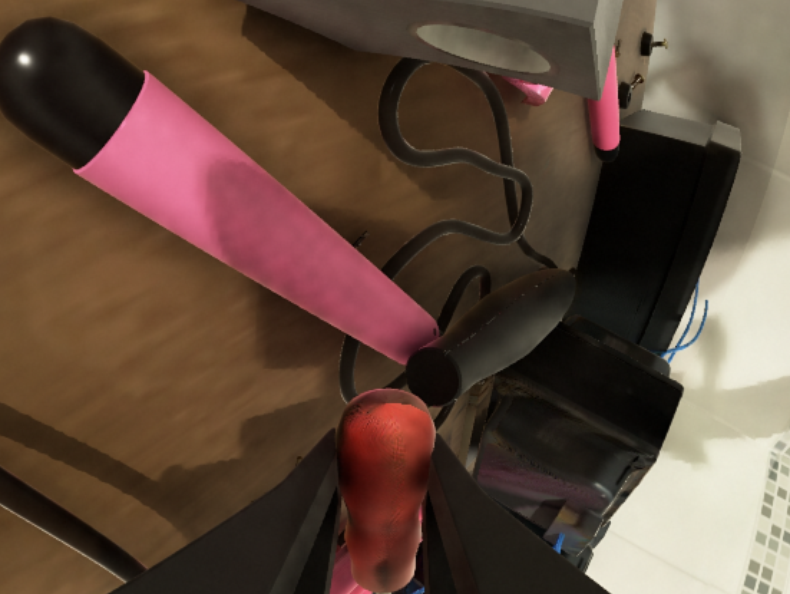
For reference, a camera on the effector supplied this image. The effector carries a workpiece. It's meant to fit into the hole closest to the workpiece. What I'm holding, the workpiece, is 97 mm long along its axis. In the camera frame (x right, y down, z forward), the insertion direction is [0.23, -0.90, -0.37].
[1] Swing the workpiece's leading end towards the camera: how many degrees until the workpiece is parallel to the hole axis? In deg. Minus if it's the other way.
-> -5
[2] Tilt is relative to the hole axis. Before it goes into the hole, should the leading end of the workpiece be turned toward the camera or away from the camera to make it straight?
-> away
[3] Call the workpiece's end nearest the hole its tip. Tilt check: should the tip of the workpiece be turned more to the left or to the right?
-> right
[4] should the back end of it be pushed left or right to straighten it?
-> left
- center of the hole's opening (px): (483, 49)
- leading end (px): (385, 403)
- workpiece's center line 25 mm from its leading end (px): (385, 486)
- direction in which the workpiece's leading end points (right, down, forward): [-0.01, -0.91, -0.41]
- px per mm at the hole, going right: 5.9
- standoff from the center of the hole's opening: 70.6 mm
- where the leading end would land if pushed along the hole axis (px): (482, 49)
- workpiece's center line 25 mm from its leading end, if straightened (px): (360, 487)
